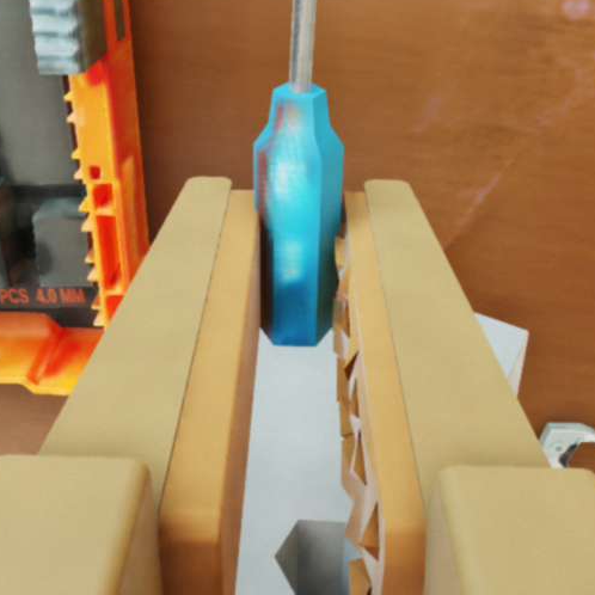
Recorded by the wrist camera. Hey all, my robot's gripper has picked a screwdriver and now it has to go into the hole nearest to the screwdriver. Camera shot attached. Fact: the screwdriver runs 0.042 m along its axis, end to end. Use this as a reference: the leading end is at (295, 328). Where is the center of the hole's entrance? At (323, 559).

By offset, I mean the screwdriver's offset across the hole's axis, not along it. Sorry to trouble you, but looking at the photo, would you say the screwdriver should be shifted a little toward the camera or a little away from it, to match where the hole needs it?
away
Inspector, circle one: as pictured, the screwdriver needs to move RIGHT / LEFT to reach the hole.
Right
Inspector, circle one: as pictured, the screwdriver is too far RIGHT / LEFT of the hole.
Left
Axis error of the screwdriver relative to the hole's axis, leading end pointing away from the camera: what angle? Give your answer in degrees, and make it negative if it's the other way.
1
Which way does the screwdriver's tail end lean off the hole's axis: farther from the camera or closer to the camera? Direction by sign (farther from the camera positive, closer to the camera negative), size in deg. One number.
-1
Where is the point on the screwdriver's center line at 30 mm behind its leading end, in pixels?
(300, 29)
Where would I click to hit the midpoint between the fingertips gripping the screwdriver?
(296, 241)
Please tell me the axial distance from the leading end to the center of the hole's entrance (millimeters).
37 mm
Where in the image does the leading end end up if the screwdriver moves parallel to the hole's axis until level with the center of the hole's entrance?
(291, 580)
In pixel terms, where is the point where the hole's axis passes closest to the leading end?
(333, 312)
